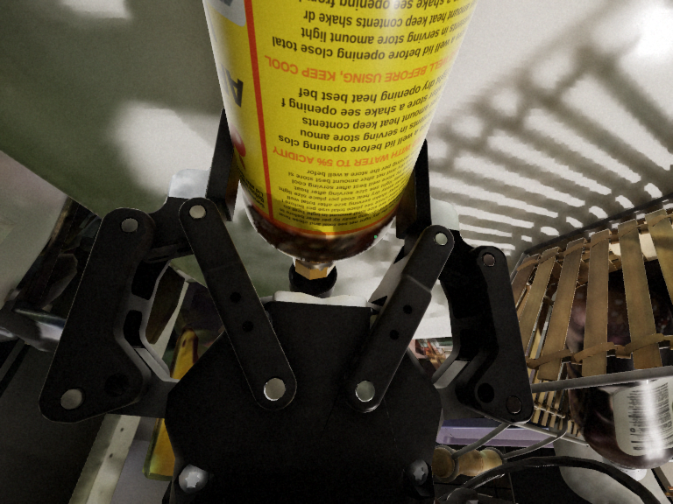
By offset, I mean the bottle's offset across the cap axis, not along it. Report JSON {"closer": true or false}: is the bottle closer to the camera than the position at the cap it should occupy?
{"closer": false}
